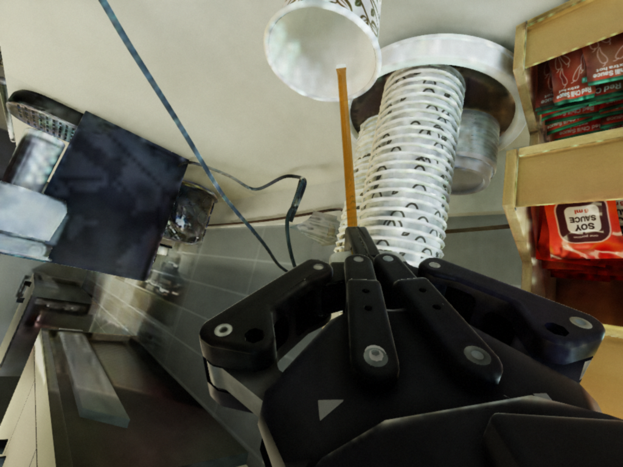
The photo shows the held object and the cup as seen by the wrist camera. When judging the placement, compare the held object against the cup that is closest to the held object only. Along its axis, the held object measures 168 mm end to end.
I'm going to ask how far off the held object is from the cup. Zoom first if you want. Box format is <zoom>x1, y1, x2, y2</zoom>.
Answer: <zoom>220, 0, 480, 260</zoom>
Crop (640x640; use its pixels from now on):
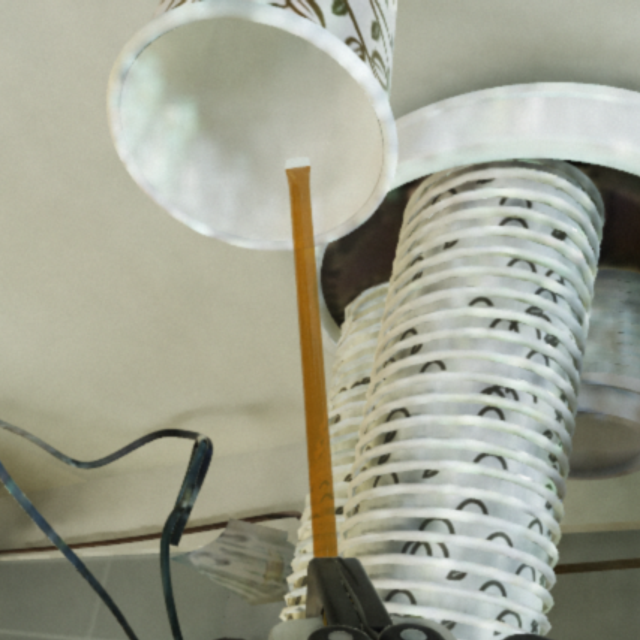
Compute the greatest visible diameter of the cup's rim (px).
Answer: 277
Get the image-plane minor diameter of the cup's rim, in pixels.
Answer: 214
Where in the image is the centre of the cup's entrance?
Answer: (248, 153)
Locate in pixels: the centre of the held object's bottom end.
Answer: (297, 157)
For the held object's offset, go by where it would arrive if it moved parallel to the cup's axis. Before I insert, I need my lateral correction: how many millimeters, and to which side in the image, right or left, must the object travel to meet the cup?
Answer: 14.5 mm, left
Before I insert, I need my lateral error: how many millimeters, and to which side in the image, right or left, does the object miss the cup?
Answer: 14.5 mm, right
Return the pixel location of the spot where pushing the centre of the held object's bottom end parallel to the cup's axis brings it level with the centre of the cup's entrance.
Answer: (299, 146)
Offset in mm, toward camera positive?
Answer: 8.0 mm
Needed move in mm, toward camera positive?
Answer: -8.0 mm
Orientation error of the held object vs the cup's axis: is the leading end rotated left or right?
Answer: Left
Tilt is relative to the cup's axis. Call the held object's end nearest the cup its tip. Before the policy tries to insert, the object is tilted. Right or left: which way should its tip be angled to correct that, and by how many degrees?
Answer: Right, 13.8 degrees
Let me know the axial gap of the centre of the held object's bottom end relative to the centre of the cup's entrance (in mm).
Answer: 3.8
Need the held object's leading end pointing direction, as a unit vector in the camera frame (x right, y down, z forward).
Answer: [-0.03, -0.96, 0.28]
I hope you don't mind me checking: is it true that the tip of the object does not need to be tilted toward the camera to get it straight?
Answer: No
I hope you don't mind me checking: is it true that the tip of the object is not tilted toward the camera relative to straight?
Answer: Yes
